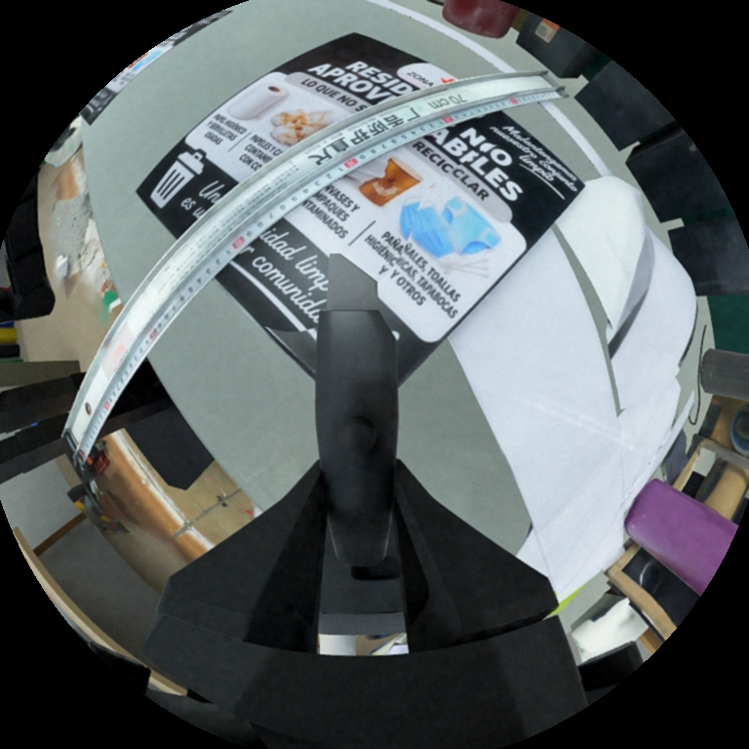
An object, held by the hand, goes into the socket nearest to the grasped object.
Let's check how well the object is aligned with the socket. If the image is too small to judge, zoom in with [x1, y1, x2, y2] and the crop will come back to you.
[230, 420, 470, 660]
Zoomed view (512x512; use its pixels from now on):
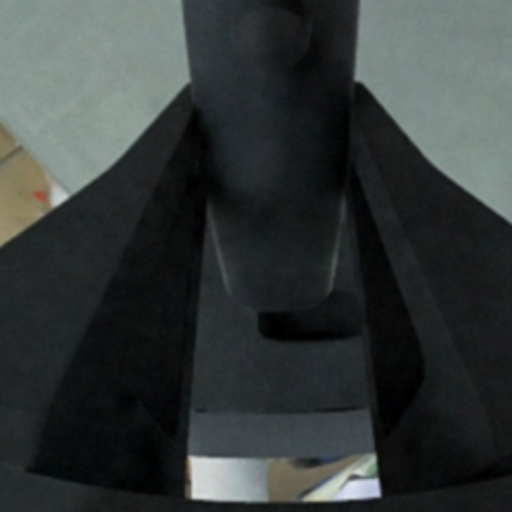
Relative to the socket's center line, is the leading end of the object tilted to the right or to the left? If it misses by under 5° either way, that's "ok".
ok
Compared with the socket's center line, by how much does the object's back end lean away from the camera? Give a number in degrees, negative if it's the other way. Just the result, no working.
-14
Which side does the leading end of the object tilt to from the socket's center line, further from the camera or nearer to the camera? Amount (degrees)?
Further, 14°
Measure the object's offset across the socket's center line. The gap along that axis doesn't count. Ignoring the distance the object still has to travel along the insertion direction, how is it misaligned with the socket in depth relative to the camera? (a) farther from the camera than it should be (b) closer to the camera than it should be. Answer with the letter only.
b
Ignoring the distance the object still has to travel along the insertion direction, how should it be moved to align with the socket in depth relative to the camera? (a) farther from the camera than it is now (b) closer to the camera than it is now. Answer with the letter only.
a
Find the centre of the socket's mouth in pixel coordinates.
(311, 315)
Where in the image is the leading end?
(279, 295)
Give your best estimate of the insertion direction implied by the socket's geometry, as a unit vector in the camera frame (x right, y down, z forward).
[-0.01, 0.99, 0.13]
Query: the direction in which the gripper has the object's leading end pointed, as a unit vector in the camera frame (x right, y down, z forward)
[-0.02, 0.93, 0.36]
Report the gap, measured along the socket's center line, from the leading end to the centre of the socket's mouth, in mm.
16.0 mm
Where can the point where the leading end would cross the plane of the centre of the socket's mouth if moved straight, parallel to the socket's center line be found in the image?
(280, 333)
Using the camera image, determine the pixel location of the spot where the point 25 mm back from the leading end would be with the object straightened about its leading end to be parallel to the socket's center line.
(277, 222)
